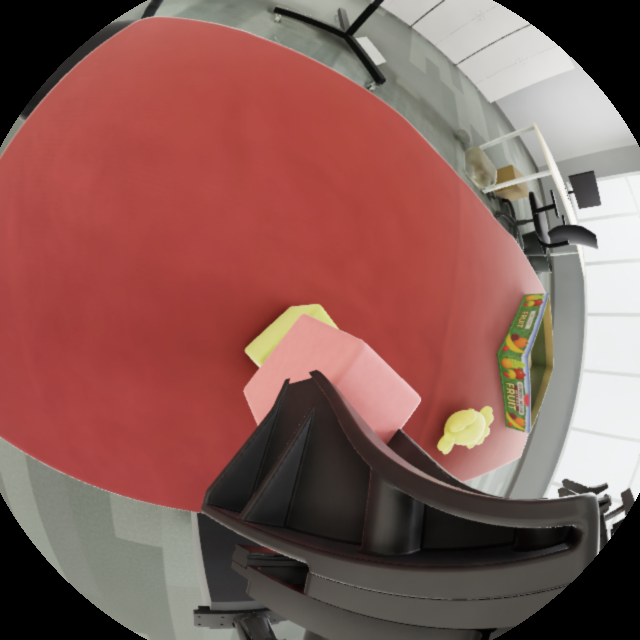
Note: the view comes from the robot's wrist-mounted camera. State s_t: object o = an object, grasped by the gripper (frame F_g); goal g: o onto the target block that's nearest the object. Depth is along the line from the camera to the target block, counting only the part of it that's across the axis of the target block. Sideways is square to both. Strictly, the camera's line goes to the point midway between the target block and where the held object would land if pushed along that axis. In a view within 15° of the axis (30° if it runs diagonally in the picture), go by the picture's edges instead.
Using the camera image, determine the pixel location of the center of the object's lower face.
(306, 375)
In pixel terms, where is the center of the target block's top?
(317, 362)
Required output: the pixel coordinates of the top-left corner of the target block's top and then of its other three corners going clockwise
(259, 361), (320, 303), (364, 362), (314, 417)
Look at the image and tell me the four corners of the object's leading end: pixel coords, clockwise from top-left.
(301, 311), (360, 362), (310, 426), (241, 389)
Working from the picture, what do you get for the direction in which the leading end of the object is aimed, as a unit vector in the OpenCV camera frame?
[-0.45, -0.21, 0.87]
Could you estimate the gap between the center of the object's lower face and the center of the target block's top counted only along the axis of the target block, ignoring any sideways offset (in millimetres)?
12.3 mm
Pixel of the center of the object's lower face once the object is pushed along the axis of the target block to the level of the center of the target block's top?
(299, 372)
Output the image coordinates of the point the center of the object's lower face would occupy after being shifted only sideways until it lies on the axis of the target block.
(325, 365)
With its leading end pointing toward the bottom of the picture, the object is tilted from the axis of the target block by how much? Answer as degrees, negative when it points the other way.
-10
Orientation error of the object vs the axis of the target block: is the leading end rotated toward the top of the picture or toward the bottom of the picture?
up
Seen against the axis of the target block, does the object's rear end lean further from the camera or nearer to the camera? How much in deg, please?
further, 6°
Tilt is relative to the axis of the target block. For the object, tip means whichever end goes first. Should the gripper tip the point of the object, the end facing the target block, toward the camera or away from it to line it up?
Away from it
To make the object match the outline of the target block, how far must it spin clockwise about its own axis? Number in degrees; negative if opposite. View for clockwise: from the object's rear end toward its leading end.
12
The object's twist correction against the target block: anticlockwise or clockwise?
The twist correction is clockwise.
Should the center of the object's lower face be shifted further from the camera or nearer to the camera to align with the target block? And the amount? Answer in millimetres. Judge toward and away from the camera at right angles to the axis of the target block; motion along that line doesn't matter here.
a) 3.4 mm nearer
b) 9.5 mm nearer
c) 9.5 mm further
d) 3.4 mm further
c
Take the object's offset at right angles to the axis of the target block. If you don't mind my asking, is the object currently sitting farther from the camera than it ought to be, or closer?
closer
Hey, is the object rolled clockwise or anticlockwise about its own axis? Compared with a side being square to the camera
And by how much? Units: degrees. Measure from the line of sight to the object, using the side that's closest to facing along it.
anticlockwise, 9°
